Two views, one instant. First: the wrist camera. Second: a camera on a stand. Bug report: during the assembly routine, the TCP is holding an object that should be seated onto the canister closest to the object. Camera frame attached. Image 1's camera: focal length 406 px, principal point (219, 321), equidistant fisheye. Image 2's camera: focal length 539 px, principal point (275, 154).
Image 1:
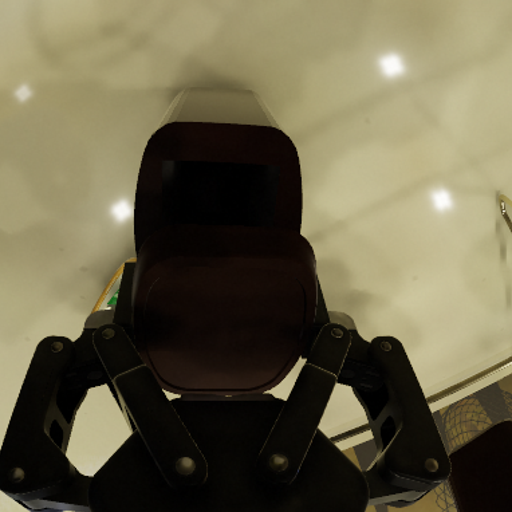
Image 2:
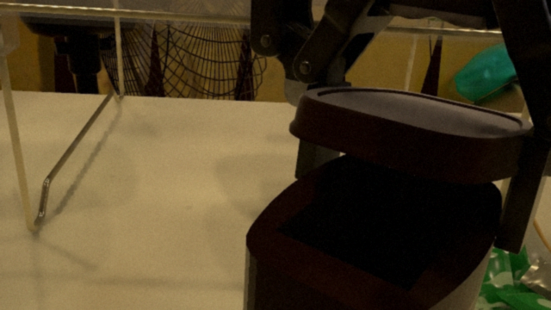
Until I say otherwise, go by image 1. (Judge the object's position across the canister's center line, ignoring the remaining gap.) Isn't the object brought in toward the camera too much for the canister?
No

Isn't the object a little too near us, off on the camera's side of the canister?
No

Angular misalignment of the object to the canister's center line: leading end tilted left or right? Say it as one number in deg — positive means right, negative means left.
-1

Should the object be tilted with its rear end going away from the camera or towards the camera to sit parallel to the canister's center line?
towards

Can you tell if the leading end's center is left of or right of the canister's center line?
right

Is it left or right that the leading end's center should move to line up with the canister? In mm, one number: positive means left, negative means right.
1

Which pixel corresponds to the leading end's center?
(221, 317)

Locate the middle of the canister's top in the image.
(216, 239)

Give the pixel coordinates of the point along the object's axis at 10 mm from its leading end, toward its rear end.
(222, 338)

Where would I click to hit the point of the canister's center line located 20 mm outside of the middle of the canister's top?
(217, 266)

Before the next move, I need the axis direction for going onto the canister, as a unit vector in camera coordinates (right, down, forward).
[-0.01, -0.65, 0.76]

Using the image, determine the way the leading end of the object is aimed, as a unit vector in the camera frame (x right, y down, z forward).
[-0.03, -0.81, 0.59]

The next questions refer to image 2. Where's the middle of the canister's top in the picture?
(385, 211)

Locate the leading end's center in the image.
(417, 142)

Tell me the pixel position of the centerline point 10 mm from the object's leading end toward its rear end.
(423, 114)

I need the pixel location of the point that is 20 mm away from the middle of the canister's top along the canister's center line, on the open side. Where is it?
(395, 155)

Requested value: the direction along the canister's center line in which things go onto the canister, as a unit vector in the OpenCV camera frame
[-0.06, 0.89, 0.45]

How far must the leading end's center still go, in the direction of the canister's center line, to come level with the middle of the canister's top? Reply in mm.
13 mm

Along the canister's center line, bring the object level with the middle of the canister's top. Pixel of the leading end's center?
(410, 174)

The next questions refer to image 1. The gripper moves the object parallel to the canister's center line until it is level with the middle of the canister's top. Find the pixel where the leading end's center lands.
(221, 298)

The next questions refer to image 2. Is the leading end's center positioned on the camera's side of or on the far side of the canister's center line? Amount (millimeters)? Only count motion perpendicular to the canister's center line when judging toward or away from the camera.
far side, 28 mm

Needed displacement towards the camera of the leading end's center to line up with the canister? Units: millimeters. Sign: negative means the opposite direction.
28
